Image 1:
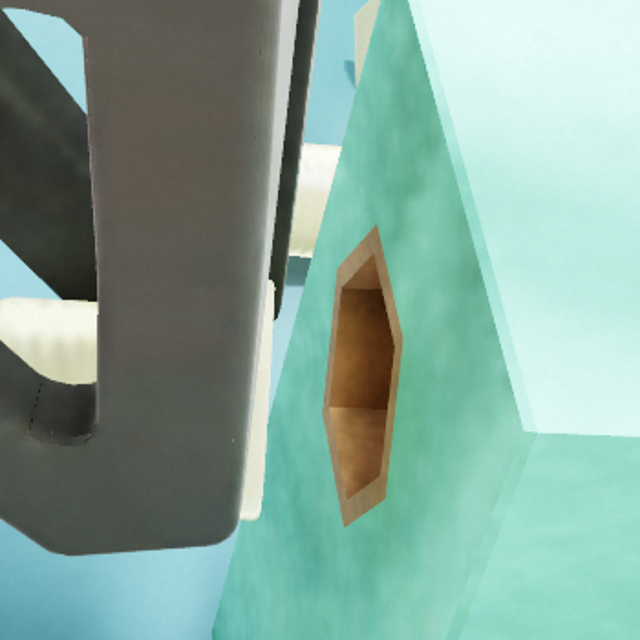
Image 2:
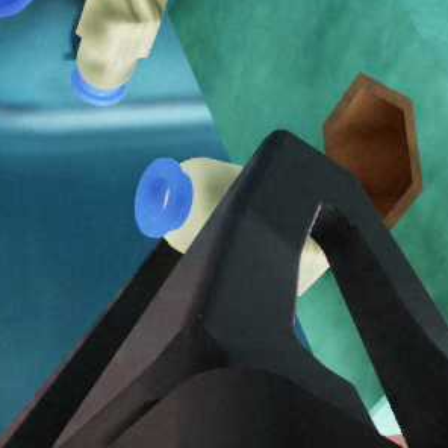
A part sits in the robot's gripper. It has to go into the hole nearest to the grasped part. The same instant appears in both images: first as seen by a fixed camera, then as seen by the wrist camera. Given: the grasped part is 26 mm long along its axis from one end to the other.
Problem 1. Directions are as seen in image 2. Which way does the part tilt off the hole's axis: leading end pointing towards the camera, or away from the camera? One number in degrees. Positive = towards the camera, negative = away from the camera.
-3

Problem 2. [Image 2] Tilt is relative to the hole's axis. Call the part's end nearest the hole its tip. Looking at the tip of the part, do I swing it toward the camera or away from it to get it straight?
Toward

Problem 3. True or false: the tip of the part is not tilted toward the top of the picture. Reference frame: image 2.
True

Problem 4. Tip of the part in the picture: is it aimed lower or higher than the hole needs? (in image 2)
lower

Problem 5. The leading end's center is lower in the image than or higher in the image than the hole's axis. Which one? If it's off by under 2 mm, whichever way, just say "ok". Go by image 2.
Lower

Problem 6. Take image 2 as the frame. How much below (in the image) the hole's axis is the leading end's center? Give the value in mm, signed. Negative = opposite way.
10.4

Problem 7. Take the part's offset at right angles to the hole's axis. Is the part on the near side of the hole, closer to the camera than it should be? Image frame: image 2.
No

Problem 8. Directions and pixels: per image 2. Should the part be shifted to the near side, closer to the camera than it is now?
Yes
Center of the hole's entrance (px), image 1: (360, 378)
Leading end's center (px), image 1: (267, 401)
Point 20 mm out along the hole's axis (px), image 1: (109, 367)
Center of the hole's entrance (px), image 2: (369, 155)
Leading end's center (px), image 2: (305, 230)
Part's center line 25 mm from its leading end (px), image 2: (160, 197)
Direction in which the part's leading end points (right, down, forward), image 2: [0.81, 0.28, 0.51]
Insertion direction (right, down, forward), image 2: [0.86, 0.08, 0.51]
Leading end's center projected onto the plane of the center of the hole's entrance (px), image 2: (358, 228)
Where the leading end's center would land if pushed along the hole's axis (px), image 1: (395, 406)

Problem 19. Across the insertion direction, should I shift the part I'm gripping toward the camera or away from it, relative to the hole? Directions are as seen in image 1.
I should shift it away from the camera.
